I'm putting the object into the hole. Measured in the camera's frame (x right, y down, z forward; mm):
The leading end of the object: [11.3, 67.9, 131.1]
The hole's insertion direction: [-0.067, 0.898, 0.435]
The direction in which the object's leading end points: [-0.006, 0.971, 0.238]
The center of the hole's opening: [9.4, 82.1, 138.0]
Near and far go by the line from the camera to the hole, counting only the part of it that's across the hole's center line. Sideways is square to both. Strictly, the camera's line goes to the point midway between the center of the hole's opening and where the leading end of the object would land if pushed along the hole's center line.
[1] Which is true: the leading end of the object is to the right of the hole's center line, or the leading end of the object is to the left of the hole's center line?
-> right
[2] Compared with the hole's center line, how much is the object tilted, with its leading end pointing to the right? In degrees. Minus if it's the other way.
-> 6
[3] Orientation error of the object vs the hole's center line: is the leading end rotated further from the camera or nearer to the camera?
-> nearer
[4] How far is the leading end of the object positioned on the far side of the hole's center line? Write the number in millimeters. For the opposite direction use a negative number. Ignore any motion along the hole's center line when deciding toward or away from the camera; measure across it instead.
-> 0.2
